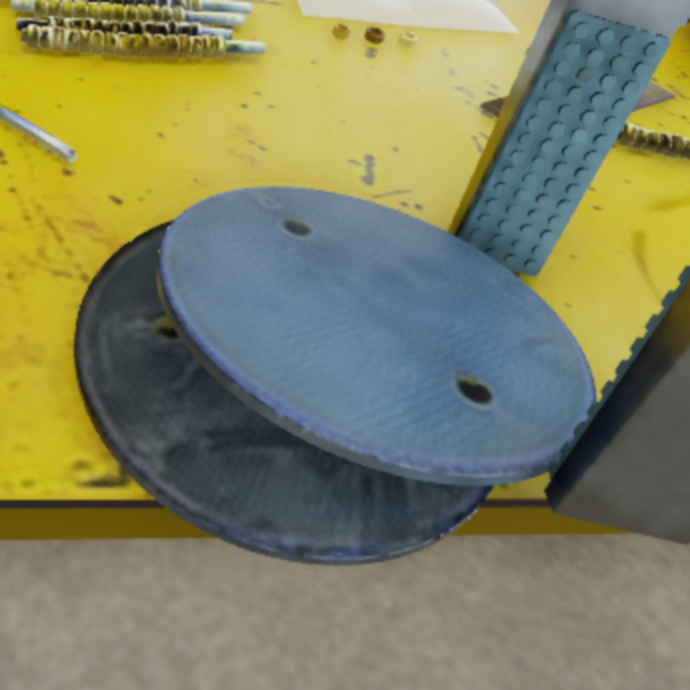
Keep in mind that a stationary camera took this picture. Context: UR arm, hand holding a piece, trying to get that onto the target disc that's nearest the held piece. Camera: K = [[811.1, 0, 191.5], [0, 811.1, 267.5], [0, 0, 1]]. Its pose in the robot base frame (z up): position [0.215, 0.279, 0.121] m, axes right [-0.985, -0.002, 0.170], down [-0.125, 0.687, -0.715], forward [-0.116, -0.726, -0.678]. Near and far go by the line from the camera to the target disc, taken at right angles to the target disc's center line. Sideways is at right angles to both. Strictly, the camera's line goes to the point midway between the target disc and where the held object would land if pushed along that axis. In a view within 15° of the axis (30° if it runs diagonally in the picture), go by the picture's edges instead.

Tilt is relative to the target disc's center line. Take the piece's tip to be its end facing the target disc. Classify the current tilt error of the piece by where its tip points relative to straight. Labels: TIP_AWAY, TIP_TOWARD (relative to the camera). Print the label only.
TIP_TOWARD
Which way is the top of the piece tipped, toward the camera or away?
away
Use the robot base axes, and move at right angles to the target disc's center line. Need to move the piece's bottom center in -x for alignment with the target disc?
No
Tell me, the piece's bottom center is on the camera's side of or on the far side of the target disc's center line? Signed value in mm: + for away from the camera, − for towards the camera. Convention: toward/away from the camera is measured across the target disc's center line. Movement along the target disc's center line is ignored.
9.7
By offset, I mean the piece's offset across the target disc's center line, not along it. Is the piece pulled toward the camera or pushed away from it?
pushed
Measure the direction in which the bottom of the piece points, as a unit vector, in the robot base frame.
[0.07, 0.16, -0.98]
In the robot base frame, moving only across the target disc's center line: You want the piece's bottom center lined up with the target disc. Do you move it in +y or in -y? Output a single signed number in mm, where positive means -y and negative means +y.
-4.6
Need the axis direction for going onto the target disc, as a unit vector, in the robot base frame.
[0.00, 0.00, -1.00]
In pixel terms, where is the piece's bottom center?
(371, 309)
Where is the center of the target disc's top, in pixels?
(295, 350)
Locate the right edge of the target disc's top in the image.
(510, 445)
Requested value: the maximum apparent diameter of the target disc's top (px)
455 px
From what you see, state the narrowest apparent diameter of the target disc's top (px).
329 px
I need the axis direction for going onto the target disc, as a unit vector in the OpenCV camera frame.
[-0.17, 0.72, 0.68]
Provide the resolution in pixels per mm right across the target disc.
5.0
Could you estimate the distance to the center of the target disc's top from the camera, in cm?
16.5 cm
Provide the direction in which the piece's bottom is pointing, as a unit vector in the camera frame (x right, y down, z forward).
[-0.23, 0.81, 0.54]
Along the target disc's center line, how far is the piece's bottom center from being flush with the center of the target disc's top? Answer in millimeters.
9.5 mm
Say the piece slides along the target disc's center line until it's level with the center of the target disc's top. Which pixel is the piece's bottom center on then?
(357, 340)
